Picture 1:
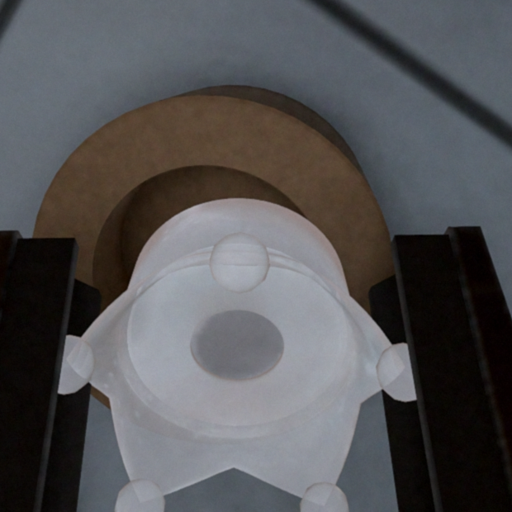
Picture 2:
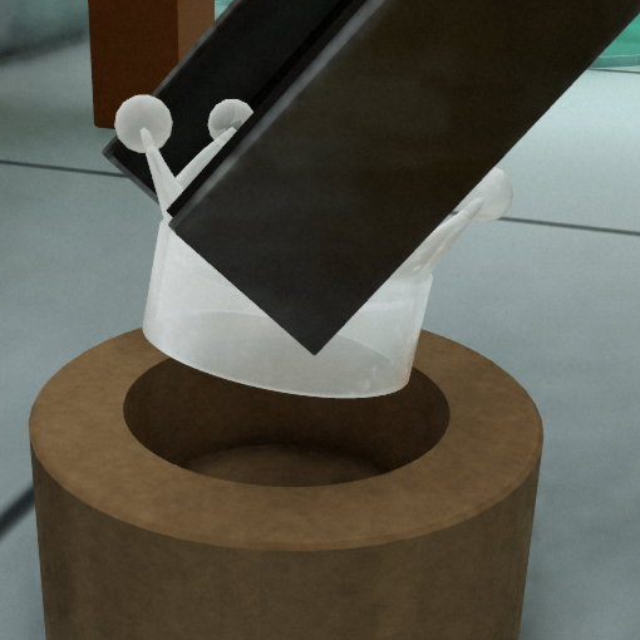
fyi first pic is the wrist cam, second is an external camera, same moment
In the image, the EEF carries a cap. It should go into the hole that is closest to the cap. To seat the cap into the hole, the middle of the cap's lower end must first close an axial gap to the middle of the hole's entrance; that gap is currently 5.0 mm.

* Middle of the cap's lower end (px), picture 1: [238, 293]
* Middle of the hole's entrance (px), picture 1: [208, 281]
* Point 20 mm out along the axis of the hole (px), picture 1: [187, 327]
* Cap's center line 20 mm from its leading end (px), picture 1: [236, 368]
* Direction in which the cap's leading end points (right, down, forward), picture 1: [-0.01, -0.40, 0.92]
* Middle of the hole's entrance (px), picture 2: [286, 402]
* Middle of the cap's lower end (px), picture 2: [276, 350]
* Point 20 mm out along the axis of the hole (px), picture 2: [289, 267]
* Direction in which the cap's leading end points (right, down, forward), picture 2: [-0.19, 0.95, 0.25]
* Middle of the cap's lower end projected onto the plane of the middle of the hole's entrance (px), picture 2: [275, 382]
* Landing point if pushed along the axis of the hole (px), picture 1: [241, 283]
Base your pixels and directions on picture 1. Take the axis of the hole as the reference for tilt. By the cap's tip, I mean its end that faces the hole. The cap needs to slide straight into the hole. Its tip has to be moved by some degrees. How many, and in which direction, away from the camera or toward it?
9.5 degrees, away from the camera.
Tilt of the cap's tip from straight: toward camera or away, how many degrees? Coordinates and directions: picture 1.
Toward, 9.5°
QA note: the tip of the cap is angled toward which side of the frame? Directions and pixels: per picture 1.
Left
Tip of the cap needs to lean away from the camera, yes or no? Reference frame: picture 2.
Yes
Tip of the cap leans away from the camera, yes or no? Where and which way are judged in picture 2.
No
